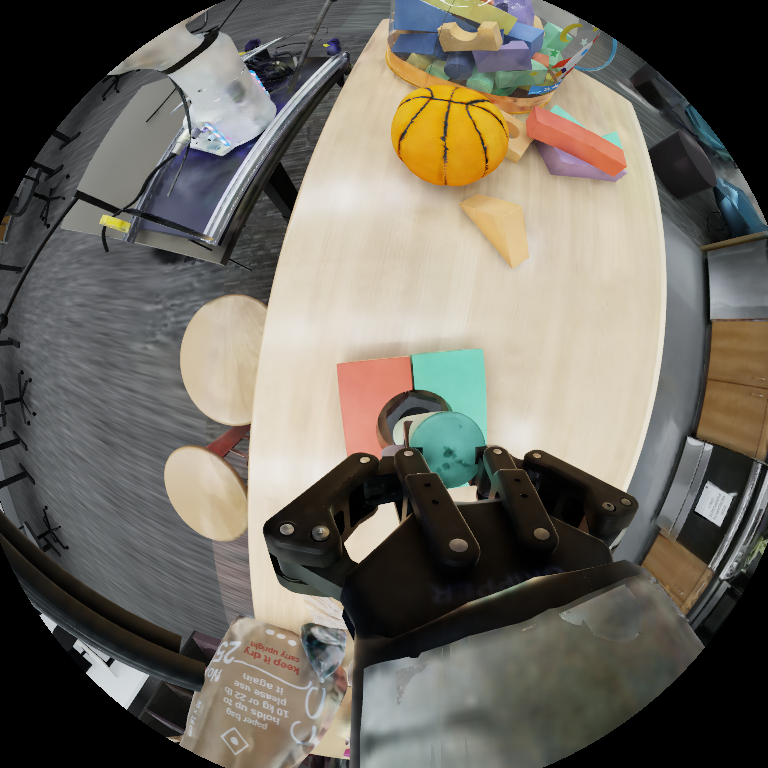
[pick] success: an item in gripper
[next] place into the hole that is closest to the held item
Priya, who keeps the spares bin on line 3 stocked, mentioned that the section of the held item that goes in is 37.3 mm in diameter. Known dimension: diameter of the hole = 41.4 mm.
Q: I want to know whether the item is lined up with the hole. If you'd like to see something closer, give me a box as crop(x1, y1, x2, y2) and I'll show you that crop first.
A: crop(320, 380, 480, 540)
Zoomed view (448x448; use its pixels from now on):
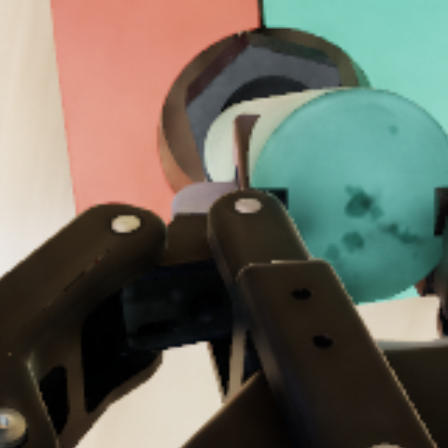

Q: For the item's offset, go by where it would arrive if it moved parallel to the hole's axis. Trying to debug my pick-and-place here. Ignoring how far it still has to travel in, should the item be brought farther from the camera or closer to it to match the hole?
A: Closer

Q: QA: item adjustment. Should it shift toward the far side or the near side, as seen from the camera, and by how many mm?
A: Near side, 2.9 mm

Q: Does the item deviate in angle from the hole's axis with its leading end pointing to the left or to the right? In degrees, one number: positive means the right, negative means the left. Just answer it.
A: -6.3

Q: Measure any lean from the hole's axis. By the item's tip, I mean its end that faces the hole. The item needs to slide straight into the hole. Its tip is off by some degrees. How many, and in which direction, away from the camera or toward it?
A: 12.4 degrees, away from the camera.

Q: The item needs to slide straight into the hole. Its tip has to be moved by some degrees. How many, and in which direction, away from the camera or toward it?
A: 12.4 degrees, toward the camera.
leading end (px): x=256, y=152
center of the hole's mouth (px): x=272, y=130
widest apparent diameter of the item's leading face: 103 px
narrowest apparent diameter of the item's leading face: 102 px
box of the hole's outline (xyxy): [217, 75, 327, 183]
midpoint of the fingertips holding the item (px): x=321, y=155
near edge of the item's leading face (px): x=240, y=102
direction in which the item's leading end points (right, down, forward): [-0.02, 0.12, 0.99]
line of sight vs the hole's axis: 16.0°
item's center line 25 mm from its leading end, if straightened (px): x=261, y=173
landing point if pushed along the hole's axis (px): x=254, y=143
